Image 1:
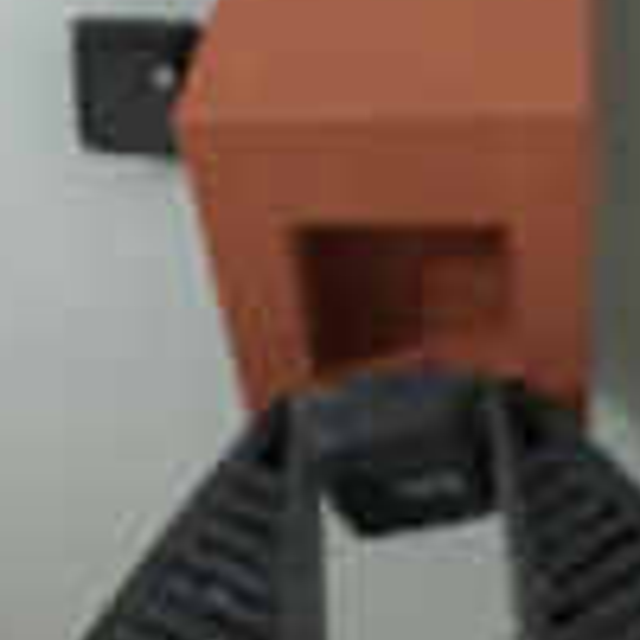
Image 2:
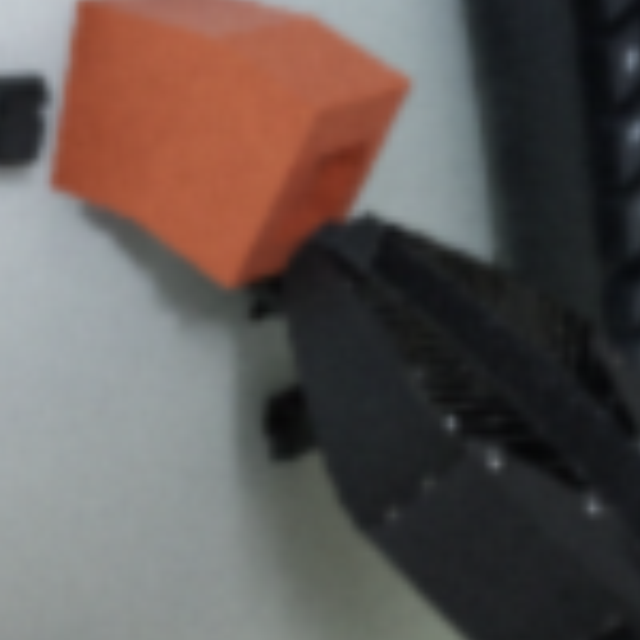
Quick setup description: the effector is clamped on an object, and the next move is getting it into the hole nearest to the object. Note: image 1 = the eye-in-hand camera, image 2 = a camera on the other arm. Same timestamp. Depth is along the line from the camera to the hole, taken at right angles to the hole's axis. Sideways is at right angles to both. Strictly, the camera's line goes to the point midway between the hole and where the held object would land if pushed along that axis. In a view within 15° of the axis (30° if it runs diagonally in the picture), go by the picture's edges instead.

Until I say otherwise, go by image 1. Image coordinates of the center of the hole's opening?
x=404, y=305

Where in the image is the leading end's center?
x=402, y=404

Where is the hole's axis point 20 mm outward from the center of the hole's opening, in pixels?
x=381, y=470

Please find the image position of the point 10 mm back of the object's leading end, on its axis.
x=407, y=484

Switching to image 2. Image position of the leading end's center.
x=309, y=246

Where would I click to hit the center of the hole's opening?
x=321, y=192

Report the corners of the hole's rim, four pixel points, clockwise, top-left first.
x=314, y=157, x=370, y=140, x=328, y=226, x=271, y=245

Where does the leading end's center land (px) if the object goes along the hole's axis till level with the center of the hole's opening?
x=297, y=237

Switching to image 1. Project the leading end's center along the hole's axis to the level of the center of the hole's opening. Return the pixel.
x=405, y=381

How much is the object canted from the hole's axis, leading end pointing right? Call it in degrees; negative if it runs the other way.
-8

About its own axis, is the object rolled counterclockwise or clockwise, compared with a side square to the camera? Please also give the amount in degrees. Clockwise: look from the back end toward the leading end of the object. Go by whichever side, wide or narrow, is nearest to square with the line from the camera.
11° counterclockwise

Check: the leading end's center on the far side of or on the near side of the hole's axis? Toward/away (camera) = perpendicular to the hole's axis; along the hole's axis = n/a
Far side

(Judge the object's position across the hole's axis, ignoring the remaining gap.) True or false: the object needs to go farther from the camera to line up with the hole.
False

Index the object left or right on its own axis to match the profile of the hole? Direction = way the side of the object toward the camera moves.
Right

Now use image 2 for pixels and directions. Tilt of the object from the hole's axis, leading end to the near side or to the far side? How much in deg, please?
8° to the near side

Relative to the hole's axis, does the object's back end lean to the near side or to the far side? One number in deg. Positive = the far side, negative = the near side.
8
